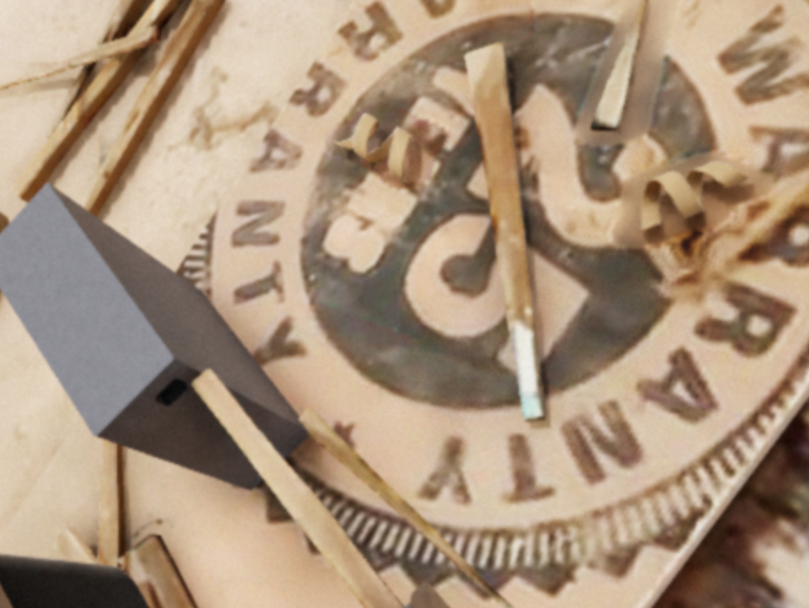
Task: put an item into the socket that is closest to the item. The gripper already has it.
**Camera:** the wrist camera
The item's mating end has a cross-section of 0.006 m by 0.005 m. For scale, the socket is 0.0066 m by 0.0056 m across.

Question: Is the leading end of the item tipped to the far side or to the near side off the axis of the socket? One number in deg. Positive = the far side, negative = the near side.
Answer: -12

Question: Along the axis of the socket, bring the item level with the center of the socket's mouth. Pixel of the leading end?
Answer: [197, 370]

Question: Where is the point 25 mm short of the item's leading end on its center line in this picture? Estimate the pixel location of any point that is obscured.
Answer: [278, 473]

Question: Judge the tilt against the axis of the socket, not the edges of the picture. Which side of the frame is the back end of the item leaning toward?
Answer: Right

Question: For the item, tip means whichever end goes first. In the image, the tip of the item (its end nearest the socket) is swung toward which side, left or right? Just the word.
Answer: left

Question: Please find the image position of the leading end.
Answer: [203, 378]

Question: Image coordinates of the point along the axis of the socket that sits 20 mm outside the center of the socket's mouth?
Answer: [222, 464]

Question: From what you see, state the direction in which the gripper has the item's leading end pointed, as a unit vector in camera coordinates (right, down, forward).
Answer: [-0.62, -0.76, 0.19]

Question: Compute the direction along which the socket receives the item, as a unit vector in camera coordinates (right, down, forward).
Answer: [-0.57, -0.73, 0.38]

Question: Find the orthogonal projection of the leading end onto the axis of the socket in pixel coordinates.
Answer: [177, 400]

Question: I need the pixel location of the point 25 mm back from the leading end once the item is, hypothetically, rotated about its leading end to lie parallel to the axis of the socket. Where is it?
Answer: [269, 469]

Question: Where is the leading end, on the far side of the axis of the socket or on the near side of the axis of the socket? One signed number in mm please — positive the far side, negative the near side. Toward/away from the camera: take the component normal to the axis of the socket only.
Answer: -1

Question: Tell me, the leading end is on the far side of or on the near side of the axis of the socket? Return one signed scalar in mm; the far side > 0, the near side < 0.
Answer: -1

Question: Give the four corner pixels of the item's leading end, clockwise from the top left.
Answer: [189, 383], [208, 367], [216, 373], [197, 389]

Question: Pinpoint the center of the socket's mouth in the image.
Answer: [172, 392]

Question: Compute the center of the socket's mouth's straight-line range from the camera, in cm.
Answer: 17.5 cm
